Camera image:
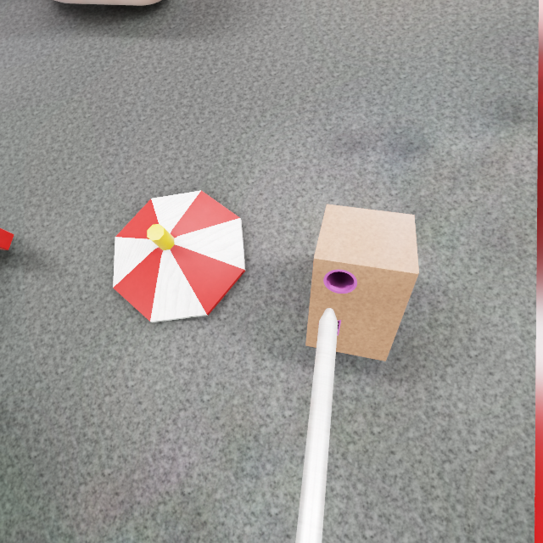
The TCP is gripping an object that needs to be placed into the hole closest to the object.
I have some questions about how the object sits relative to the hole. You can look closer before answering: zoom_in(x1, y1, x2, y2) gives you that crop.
zoom_in(260, 230, 410, 380)
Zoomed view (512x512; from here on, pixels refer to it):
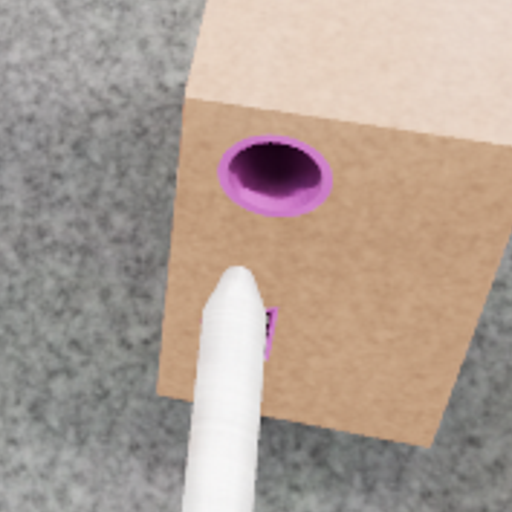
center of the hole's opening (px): [274, 177]
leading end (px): [238, 272]
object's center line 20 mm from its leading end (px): [227, 398]
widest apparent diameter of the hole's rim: 96 px
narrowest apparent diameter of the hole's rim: 68 px
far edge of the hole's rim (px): [269, 209]
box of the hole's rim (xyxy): [227, 142, 322, 210]
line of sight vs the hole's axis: 44°
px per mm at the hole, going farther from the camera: 4.8
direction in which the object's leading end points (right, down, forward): [0.17, -0.80, 0.57]
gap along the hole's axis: 13.0 mm
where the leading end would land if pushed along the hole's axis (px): [249, 209]
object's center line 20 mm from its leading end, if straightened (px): [220, 382]
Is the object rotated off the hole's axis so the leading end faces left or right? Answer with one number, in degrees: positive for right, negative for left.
-3
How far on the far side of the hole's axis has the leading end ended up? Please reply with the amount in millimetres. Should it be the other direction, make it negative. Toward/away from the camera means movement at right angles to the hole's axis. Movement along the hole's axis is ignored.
7.8
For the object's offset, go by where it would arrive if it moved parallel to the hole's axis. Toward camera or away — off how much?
7.8 mm away from the camera.
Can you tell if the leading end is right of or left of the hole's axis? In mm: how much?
3.0 mm left
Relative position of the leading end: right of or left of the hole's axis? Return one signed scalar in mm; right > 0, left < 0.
-3.0
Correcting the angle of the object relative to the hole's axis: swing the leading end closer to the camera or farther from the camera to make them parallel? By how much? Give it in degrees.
11° farther
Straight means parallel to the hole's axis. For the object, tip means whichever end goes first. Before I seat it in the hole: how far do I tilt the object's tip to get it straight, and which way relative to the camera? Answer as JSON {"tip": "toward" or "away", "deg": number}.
{"tip": "away", "deg": 11}
